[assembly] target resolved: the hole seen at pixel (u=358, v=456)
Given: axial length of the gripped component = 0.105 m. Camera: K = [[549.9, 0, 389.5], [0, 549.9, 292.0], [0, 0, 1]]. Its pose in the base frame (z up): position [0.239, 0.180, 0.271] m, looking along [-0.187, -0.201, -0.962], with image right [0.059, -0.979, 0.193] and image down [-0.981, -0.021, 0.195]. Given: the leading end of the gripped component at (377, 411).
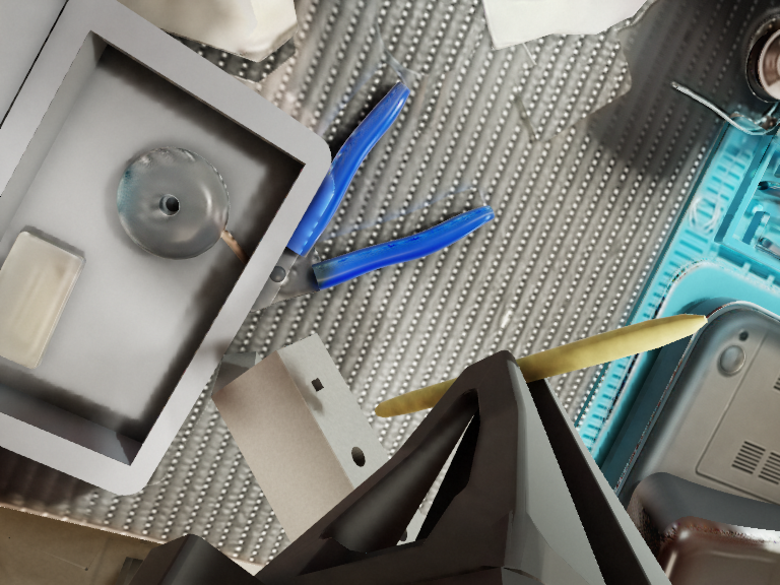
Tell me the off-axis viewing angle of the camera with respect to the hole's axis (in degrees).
46 deg
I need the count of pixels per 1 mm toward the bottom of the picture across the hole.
2.8
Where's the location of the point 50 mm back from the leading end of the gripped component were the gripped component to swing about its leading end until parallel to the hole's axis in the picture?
(500, 348)
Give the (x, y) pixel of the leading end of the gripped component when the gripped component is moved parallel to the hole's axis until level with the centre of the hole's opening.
(330, 436)
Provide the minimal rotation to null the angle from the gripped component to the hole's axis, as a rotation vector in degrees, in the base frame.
[10, 10, 0]
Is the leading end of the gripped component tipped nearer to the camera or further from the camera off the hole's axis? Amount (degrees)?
further, 12 deg
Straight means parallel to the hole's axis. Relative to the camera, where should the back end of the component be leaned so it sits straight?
Away from the camera
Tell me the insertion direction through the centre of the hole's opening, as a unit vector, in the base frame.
[-0.61, 0.57, -0.56]
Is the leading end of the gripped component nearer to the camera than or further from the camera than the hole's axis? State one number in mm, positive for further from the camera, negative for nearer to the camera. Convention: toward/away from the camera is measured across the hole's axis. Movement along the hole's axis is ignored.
-8.6
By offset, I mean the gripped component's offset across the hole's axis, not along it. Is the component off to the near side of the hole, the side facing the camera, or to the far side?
near
